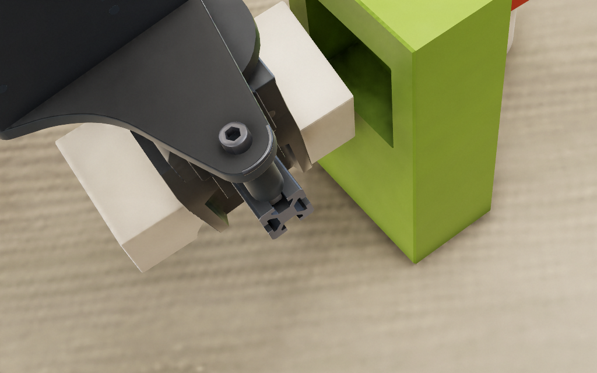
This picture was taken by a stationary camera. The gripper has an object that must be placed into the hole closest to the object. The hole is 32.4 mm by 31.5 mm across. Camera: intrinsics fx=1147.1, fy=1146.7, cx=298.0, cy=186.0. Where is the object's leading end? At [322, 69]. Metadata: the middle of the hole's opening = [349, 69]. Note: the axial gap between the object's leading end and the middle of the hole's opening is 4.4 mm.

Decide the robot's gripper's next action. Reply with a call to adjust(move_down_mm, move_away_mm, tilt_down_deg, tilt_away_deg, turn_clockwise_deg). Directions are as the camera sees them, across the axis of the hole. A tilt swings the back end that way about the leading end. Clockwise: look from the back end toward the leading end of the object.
adjust(3.6, -4.0, 1, -8, -15)
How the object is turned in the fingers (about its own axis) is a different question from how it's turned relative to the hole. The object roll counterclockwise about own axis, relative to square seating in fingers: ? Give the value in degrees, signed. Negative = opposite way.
-15
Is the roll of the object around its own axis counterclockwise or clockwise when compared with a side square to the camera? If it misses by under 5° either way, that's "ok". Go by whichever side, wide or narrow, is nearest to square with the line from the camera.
Counterclockwise
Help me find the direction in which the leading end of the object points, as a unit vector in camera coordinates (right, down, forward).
[0.83, -0.54, 0.13]
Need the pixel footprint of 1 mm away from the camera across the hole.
1.5
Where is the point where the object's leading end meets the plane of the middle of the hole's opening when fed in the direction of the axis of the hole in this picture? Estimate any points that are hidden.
[336, 60]
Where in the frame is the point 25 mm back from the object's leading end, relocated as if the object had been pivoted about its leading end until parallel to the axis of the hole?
[238, 123]
